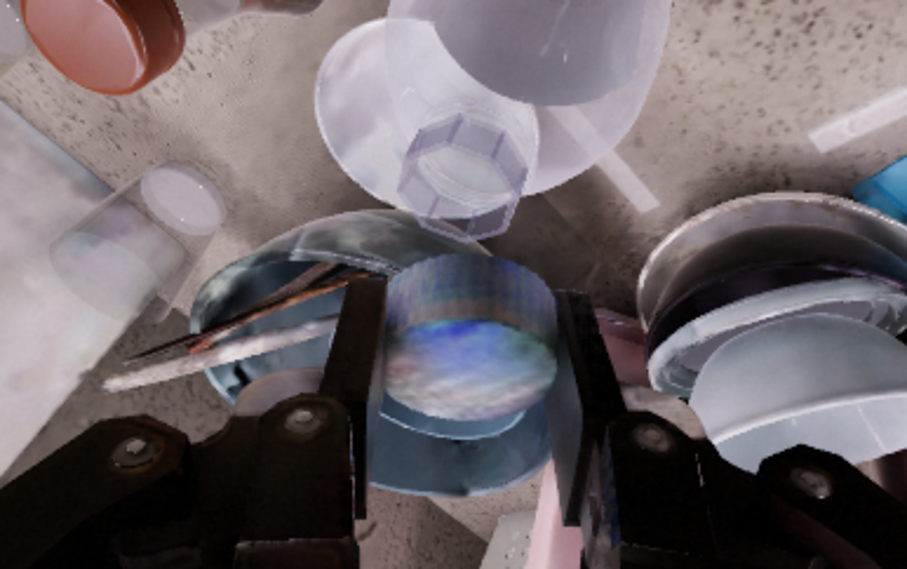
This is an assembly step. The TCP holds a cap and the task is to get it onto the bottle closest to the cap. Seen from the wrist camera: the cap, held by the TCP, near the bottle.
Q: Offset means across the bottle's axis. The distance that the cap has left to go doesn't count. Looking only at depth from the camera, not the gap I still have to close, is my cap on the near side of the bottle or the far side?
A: It's on the far side.
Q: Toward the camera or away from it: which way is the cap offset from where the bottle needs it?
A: Away
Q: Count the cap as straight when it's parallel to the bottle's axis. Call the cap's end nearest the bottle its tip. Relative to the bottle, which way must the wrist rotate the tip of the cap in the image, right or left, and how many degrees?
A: Right, 14 degrees
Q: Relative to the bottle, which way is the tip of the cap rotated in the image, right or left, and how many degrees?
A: Left, 14 degrees
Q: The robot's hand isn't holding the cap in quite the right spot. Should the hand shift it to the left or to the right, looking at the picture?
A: It should shift it to the left.
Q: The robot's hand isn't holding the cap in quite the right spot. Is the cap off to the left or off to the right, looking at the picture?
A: It's off to the right.
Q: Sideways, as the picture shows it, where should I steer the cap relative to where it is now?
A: Further left
